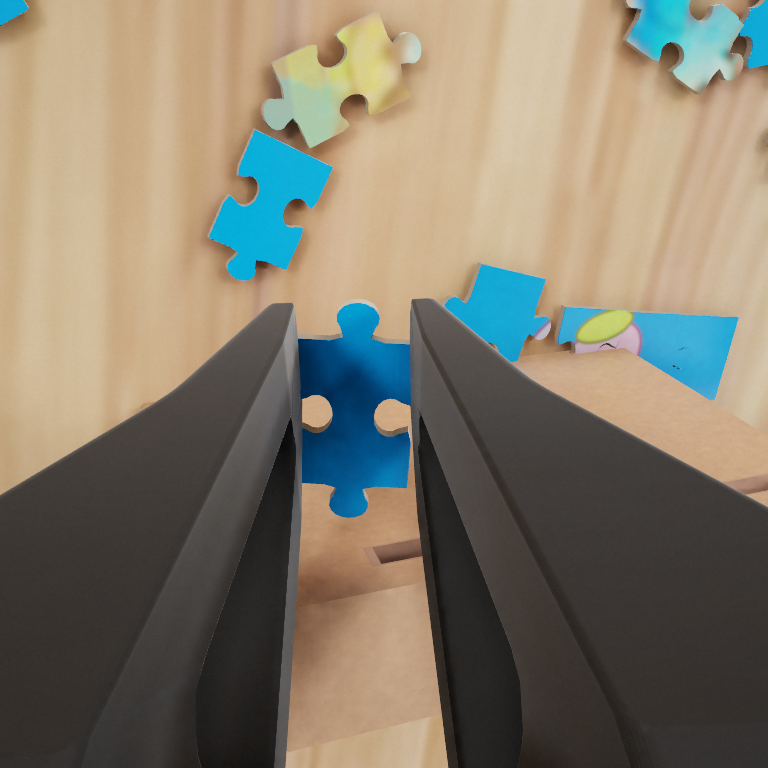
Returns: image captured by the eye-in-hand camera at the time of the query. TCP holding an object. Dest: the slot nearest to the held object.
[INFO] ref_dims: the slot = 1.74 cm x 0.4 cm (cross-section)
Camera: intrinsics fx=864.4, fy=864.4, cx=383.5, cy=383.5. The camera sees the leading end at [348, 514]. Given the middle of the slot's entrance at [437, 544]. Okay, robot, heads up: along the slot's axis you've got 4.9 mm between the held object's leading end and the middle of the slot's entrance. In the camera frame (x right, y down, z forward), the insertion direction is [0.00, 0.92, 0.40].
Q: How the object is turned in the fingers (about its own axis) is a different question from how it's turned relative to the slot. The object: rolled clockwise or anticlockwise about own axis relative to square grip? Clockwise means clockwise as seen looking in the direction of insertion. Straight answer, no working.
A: Clockwise
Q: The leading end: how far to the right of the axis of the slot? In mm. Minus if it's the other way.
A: -12.1
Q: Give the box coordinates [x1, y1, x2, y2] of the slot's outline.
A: [372, 525, 501, 564]
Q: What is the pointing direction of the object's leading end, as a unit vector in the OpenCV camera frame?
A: [-0.06, 0.92, 0.39]
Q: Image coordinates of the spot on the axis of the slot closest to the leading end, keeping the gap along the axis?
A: [438, 513]
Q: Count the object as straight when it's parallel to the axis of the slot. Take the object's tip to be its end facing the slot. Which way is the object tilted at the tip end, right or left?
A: Left
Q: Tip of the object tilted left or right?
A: Left
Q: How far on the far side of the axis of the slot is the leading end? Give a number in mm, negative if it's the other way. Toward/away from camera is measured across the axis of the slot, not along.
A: -0.5
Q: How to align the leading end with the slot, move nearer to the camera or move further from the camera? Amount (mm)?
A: Further, 0.5 mm
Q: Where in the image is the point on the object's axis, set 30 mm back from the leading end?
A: [359, 300]
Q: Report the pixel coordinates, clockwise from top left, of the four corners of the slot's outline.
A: [372, 547], [489, 525], [501, 541], [381, 564]
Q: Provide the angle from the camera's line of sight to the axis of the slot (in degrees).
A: 56°
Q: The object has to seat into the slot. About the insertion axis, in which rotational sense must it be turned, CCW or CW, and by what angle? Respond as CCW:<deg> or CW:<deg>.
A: CCW:18
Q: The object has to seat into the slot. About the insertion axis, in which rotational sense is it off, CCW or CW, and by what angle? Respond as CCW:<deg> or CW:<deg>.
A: CW:18
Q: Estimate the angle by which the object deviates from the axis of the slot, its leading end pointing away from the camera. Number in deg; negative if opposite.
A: 0
